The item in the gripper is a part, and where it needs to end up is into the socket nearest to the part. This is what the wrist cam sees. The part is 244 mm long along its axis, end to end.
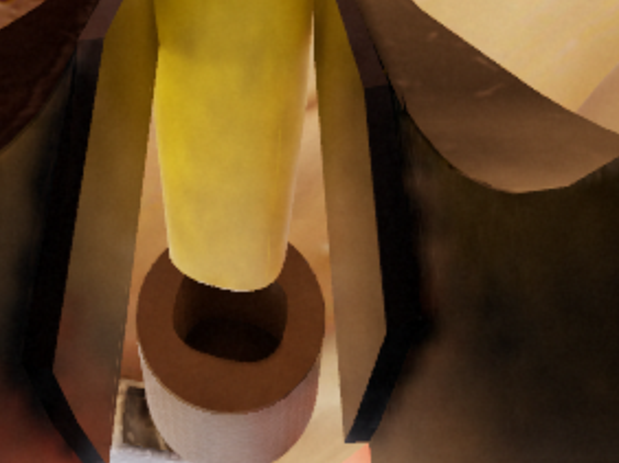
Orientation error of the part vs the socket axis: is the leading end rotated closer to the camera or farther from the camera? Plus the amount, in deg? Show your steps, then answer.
If it were straight, the part would be seen about 27° from end-on
It's seen about 26° from end-on
Its tail end leans 27 - 26 = 1° closer to the camera, so its leading end points farther from the camera
=> 1° farther
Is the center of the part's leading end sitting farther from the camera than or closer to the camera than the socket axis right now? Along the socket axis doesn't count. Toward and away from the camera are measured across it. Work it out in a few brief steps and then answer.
Leading end at (228, 256), socket at (230, 310)
Gap along the axis ≈ 38.1 mm
Pushed straight in, it lands at (229, 338)
Its miss has a component of 28.2 px closer to the camera
Scale that way ≈ 4.49 px/mm
Offset = 28.2 / 4.49 = 6.3 mm
=> Closer
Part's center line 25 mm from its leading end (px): (228, 190)
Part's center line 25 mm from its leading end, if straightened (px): (226, 190)
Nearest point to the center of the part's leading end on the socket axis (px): (228, 226)
